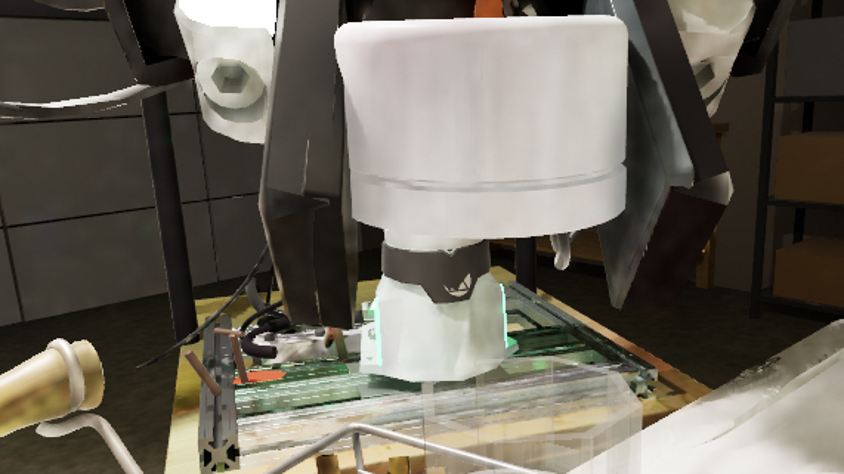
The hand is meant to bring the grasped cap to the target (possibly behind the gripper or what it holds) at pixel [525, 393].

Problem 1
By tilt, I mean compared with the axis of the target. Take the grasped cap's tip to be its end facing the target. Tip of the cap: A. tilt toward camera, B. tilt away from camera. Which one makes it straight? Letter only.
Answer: A
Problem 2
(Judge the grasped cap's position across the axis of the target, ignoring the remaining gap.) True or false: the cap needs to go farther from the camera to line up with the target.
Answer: False
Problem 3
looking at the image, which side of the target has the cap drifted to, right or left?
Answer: left
